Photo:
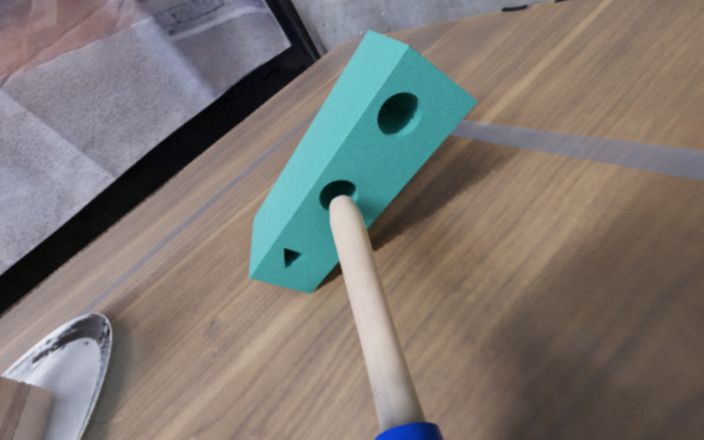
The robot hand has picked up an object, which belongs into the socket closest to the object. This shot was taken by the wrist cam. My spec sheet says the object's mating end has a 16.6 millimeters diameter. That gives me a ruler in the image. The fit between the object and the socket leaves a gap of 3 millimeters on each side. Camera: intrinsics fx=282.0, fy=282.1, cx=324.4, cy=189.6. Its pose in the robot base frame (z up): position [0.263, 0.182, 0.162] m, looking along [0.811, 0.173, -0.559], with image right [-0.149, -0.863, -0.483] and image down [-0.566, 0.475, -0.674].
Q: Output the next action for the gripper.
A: It's lined up and straight, so slide it straight in.

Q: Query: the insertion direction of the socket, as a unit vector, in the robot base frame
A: [1.00, 0.00, 0.00]

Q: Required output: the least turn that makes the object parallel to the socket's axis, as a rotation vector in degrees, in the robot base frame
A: [0, -2, 1]

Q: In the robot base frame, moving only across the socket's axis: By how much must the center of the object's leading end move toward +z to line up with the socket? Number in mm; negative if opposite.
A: 0

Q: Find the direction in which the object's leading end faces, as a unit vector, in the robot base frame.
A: [1.00, -0.02, -0.03]
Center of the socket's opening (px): (339, 196)
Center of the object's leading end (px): (341, 203)
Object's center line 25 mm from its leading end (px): (350, 234)
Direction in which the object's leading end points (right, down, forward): [-0.12, -0.55, 0.83]
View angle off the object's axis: 38 degrees
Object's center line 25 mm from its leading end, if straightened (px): (351, 235)
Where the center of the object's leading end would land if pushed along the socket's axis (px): (339, 196)
